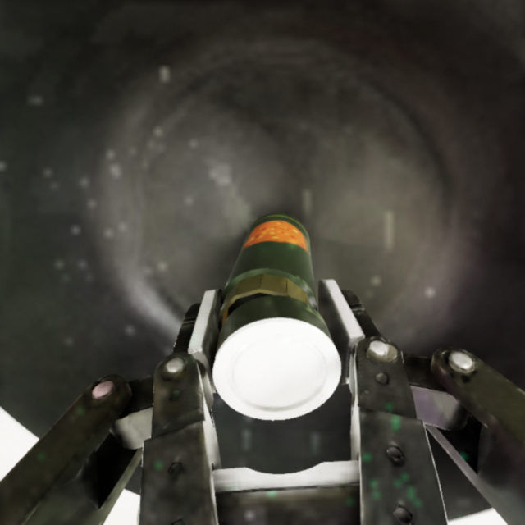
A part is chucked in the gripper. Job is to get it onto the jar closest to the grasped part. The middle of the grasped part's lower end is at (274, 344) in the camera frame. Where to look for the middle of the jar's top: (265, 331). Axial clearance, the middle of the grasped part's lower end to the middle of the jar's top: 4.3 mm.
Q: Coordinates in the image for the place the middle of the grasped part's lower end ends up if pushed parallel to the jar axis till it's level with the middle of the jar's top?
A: (275, 336)

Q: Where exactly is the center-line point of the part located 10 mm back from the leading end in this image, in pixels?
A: (276, 364)

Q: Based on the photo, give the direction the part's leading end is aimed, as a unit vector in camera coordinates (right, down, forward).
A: [-0.03, -0.37, 0.93]

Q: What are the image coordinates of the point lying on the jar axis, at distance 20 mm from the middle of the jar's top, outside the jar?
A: (258, 374)

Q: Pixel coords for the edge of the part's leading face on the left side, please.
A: (218, 341)

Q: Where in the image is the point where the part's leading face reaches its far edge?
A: (268, 387)

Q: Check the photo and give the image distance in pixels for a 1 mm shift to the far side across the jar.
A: 2.1

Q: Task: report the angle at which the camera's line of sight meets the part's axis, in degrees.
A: 38.6

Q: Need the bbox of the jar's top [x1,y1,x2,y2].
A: [218, 289, 314, 366]

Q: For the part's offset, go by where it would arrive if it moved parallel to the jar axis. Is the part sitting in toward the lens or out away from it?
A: out

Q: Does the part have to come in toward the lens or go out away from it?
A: in

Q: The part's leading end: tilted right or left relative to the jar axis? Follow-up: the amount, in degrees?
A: 7.7° left

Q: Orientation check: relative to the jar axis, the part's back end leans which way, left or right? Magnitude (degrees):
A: 7.7° right

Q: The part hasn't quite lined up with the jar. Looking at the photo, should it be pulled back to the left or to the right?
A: It should be pulled back to the left.

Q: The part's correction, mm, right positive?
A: -3.8 mm

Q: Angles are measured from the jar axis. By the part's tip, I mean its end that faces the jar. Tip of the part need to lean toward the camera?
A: Yes

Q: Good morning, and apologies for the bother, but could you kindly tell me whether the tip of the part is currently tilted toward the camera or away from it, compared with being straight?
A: Away

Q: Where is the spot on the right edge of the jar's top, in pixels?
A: (314, 338)
